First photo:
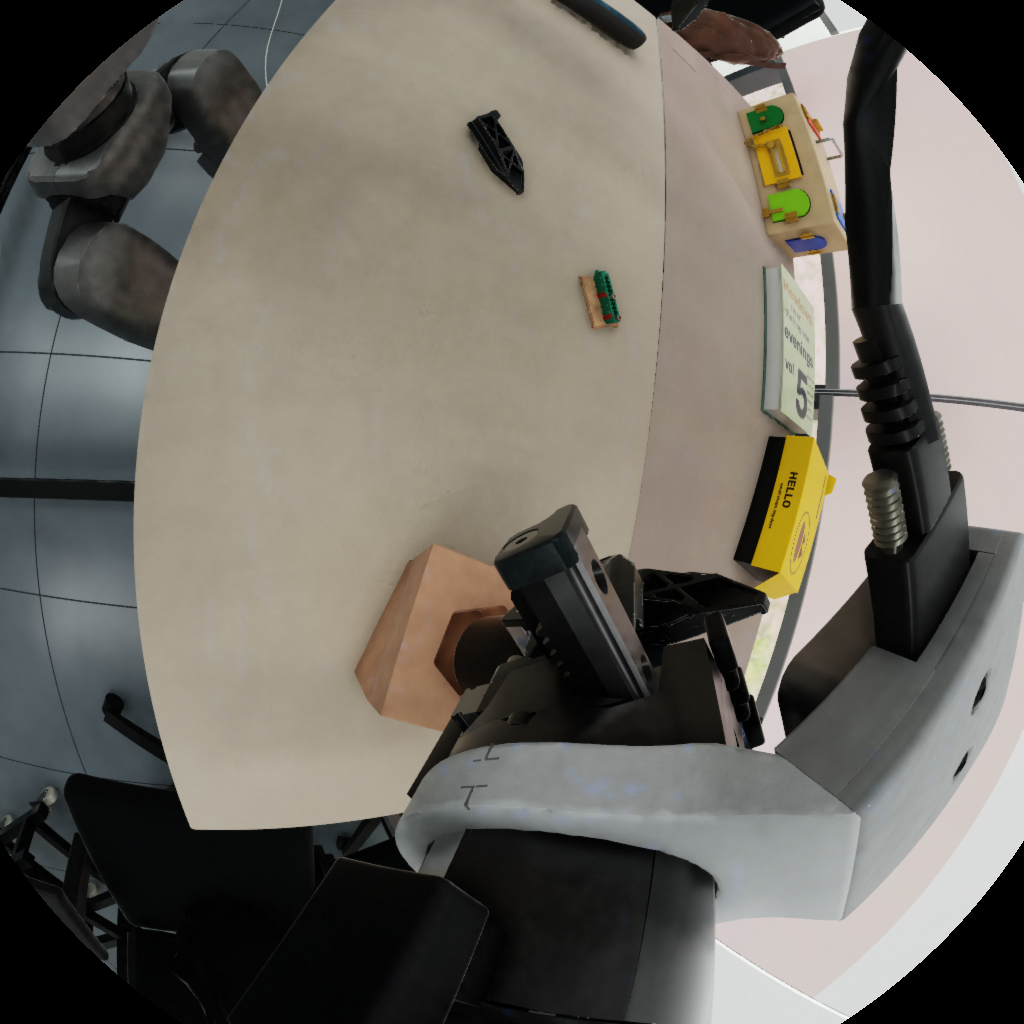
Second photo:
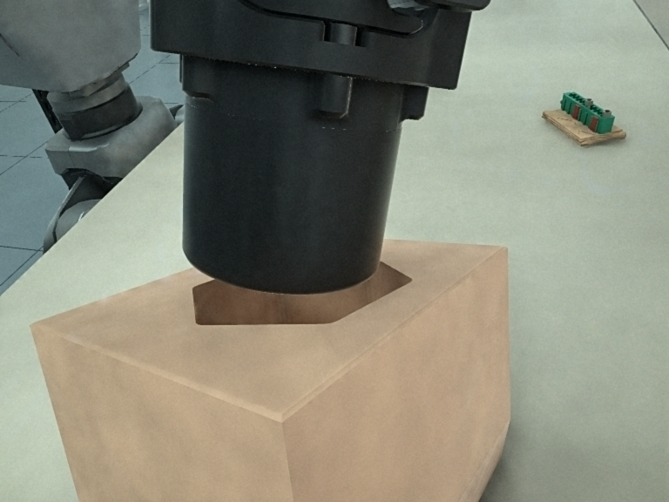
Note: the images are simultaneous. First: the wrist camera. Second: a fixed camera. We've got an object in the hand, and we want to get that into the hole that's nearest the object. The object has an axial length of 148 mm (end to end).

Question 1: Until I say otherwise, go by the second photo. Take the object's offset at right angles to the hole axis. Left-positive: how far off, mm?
2.7 mm
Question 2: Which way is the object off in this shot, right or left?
It's off to the left.
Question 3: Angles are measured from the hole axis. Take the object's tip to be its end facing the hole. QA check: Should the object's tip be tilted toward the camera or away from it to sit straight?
The tip should be tilted 7.8° toward the camera.
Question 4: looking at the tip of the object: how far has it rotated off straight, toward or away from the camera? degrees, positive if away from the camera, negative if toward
+7.8°
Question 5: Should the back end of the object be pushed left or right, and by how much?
Left, 12.1°
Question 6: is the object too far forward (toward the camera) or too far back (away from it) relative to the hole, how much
too far forward, 2.4 mm
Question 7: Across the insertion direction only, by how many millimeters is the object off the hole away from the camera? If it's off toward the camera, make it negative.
-2.4 mm
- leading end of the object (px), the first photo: (490, 661)
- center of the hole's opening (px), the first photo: (486, 654)
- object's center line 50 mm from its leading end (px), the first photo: (559, 665)
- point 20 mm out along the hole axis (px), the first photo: (501, 655)
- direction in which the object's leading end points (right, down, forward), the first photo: [-0.65, 0.23, 0.72]
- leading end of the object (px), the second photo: (282, 255)
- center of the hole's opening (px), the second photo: (296, 283)
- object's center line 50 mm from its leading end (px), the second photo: (302, 45)
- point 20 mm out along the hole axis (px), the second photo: (287, 209)
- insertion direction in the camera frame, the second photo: [0.10, 0.96, 0.25]
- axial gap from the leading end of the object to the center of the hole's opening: 8.8 mm
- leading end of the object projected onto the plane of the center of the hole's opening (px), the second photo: (287, 288)
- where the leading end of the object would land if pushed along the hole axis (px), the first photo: (484, 660)
